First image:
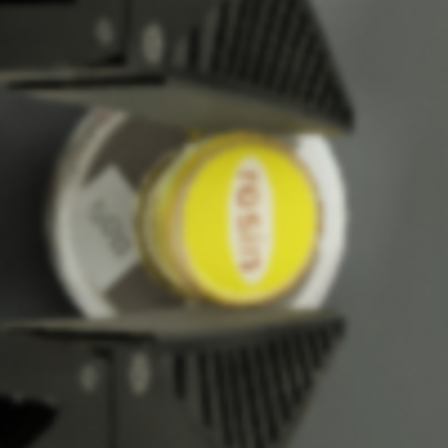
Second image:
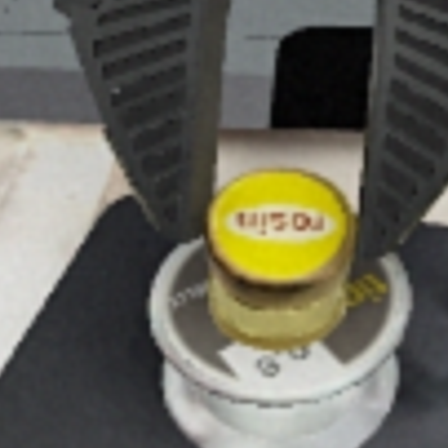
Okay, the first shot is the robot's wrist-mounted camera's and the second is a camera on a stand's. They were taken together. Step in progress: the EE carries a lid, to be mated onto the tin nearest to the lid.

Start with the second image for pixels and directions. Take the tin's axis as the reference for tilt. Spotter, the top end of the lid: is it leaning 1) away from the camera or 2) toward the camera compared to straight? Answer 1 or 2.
2

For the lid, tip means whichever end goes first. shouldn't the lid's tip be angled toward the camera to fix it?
yes

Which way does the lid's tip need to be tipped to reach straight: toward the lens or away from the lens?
Toward the lens, by 11°.
